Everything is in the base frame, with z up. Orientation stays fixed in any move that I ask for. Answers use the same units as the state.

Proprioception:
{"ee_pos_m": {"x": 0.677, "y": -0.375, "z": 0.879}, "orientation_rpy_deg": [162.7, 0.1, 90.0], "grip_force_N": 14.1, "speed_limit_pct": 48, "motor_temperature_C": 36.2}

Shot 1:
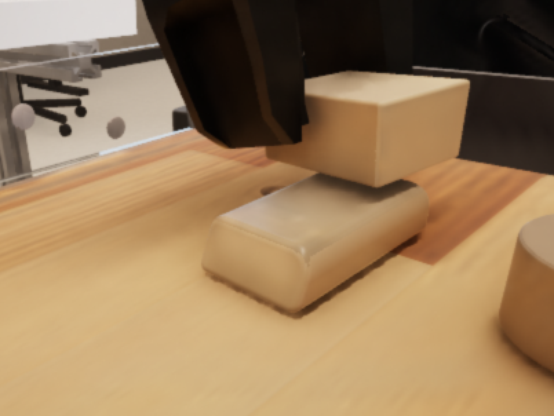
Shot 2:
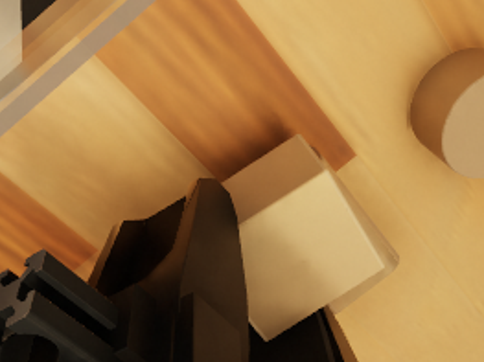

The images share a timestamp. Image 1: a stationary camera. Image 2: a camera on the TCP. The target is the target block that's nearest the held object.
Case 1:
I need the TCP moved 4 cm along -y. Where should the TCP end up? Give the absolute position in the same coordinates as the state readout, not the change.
{"x": 0.677, "y": -0.415, "z": 0.879}
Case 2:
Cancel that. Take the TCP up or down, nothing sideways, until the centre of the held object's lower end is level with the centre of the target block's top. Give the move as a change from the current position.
{"x": 0.000, "y": 0.000, "z": -0.002}
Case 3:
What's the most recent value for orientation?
[162.7, 0.1, 90.0]
